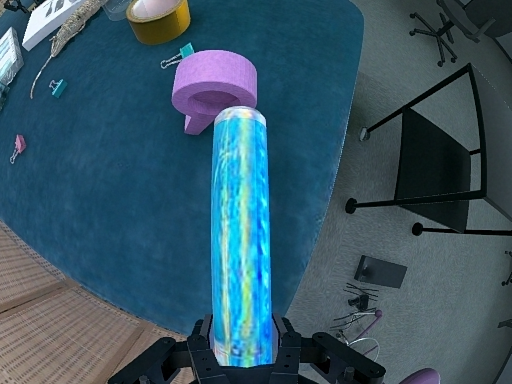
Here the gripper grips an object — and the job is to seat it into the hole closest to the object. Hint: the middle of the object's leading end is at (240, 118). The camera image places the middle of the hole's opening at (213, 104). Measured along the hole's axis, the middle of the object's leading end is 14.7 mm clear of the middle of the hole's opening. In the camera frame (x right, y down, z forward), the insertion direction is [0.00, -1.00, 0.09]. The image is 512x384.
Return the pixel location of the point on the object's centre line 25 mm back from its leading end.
(240, 142)
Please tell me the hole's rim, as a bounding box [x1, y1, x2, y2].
[186, 90, 240, 115]
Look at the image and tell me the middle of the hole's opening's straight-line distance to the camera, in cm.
21.3 cm
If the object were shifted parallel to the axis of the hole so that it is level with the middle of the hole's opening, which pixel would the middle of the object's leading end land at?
(240, 104)
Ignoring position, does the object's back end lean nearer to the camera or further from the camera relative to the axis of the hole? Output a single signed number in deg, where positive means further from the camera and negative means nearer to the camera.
-8.1
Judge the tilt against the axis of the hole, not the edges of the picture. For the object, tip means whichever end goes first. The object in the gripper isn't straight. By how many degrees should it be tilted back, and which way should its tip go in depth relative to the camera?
8.1°, tip toward the camera
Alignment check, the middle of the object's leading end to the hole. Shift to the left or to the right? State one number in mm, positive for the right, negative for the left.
-24.8
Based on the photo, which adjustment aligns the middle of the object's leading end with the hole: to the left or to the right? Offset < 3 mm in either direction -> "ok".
Left
